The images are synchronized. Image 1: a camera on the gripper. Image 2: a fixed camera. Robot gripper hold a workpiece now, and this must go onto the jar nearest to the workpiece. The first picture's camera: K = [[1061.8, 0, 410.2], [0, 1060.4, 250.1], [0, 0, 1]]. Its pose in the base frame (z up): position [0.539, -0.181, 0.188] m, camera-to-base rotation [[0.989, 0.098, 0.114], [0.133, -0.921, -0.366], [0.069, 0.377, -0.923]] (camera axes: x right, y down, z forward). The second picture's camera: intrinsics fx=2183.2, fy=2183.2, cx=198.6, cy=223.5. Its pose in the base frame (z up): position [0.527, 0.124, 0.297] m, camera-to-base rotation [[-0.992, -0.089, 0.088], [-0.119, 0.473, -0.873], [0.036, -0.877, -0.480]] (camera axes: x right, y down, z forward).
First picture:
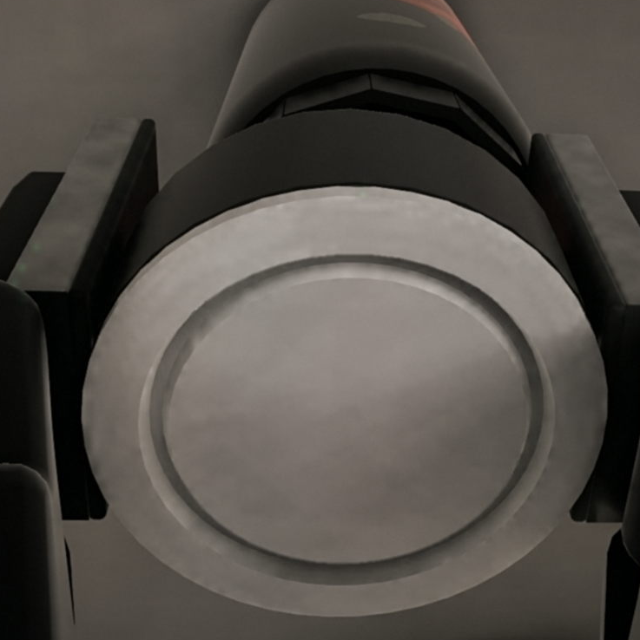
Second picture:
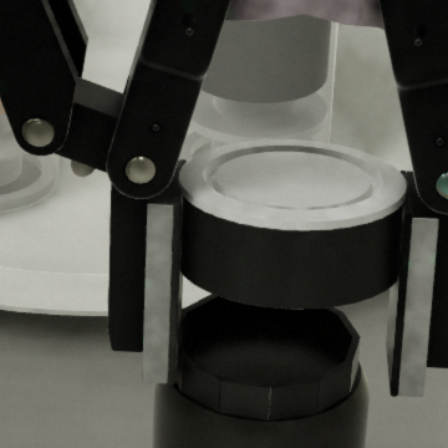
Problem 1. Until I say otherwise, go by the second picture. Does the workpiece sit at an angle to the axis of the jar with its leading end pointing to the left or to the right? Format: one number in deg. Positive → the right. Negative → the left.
1
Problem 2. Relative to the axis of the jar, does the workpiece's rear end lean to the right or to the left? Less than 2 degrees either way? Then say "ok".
ok
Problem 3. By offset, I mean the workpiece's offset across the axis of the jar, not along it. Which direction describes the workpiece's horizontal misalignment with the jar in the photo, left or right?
Right
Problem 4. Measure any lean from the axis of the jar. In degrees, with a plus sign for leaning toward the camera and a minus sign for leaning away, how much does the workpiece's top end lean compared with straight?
-6°
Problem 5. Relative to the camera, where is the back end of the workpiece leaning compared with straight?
Away from the camera
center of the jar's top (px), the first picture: (377, 254)
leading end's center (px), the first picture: (345, 318)
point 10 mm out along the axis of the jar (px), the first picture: (381, 293)
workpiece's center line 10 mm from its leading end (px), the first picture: (347, 382)
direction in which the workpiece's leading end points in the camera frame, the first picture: [-0.07, -0.48, 0.87]
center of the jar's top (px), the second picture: (264, 335)
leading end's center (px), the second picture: (288, 263)
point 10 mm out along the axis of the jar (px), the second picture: (267, 289)
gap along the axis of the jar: 16 mm
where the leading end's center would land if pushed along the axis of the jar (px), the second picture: (283, 336)
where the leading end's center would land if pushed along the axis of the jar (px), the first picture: (343, 253)
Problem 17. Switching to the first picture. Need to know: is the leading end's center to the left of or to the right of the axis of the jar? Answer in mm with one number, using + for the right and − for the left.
-4
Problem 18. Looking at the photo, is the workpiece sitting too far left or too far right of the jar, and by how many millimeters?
Too far left, 4 mm
